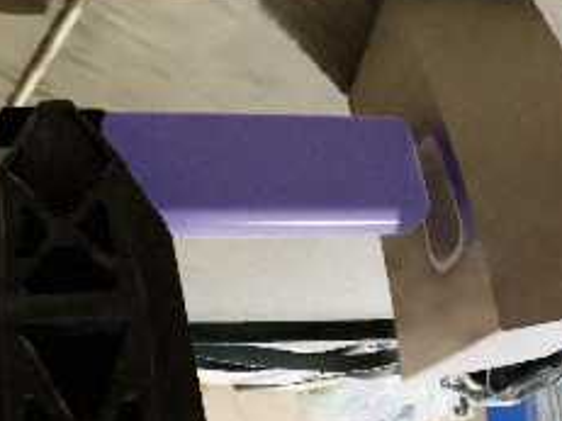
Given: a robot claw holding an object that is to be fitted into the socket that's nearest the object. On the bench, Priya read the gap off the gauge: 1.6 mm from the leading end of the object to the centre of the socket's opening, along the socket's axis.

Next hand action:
Swing the object's rear end 3° away from the camera, pivoting on its leading end. Turn it 3° counterclockwise, as seen from its rear end. Shift the object 5 mm down in the image and 5 mm towards the camera. Then push it straight in.
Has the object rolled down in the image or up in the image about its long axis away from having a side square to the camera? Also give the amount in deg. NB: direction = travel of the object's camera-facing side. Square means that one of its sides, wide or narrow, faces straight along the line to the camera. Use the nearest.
Up, 29°
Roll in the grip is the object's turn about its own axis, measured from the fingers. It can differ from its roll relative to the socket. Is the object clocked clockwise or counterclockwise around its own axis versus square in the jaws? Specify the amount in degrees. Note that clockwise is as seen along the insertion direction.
Clockwise, 3°
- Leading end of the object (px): (414, 174)
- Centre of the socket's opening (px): (434, 198)
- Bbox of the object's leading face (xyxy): [396, 122, 434, 228]
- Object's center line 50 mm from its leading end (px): (153, 173)
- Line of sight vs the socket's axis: 61°
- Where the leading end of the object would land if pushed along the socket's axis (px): (421, 174)
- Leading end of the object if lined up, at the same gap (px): (427, 199)
